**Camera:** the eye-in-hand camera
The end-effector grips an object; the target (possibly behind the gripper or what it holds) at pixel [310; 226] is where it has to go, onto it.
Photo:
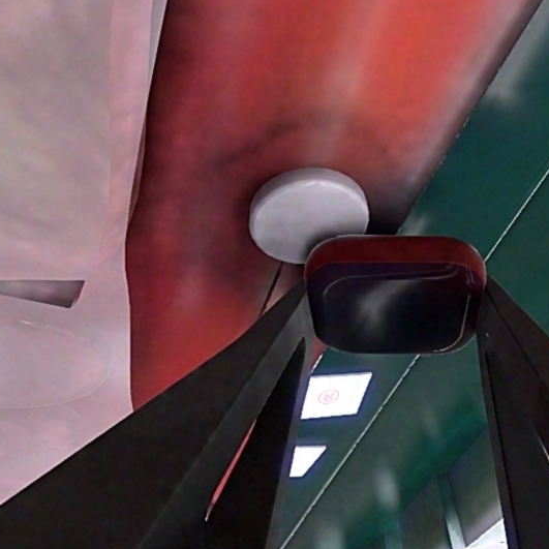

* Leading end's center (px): (394, 278)
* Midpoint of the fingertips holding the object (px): (394, 294)
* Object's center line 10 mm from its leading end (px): (394, 311)
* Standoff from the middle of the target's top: 7 mm
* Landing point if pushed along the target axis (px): (389, 256)
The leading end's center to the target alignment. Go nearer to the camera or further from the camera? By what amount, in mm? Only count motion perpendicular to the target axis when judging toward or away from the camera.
17 mm nearer
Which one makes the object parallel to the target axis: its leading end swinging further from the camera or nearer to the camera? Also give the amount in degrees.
2° nearer
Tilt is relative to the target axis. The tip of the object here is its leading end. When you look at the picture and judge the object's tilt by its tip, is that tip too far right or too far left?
The tip is too far right.
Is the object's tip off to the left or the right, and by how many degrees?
The right, 11°
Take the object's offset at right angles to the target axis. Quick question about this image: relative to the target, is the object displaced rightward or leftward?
It's displaced rightward.
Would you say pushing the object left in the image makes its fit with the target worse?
No
